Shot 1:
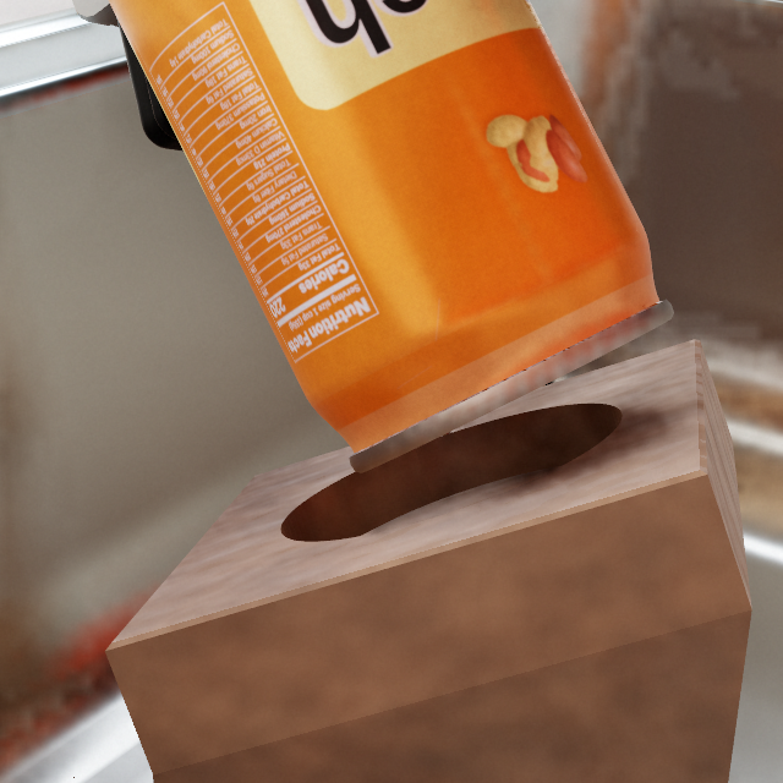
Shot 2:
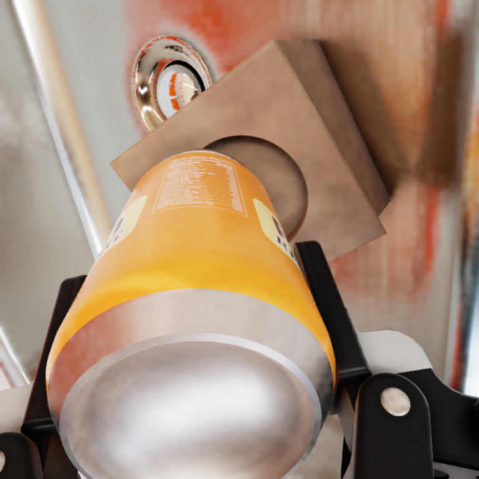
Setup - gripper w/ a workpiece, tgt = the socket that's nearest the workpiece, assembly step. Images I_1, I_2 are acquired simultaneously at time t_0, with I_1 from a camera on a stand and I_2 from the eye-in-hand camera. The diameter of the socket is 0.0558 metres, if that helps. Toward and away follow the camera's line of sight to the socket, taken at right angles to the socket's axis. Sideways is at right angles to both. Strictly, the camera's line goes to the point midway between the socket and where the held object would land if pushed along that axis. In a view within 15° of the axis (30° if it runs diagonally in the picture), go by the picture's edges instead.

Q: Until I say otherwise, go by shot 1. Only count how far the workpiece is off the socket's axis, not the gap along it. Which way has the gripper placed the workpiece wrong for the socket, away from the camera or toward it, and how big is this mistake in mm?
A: Toward the camera, 9.8 mm.
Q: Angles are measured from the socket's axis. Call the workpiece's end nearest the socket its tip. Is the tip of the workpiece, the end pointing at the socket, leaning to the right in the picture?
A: Yes
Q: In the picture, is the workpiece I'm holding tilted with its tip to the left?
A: No
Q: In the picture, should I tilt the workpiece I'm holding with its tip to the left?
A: Yes
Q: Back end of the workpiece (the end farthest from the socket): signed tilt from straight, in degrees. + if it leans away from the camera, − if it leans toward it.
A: 9.6°
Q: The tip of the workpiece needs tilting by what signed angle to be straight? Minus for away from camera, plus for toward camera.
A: -9.6°
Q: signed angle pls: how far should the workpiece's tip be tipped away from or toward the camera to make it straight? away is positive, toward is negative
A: +9.6°
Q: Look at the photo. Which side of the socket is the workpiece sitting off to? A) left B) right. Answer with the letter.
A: B
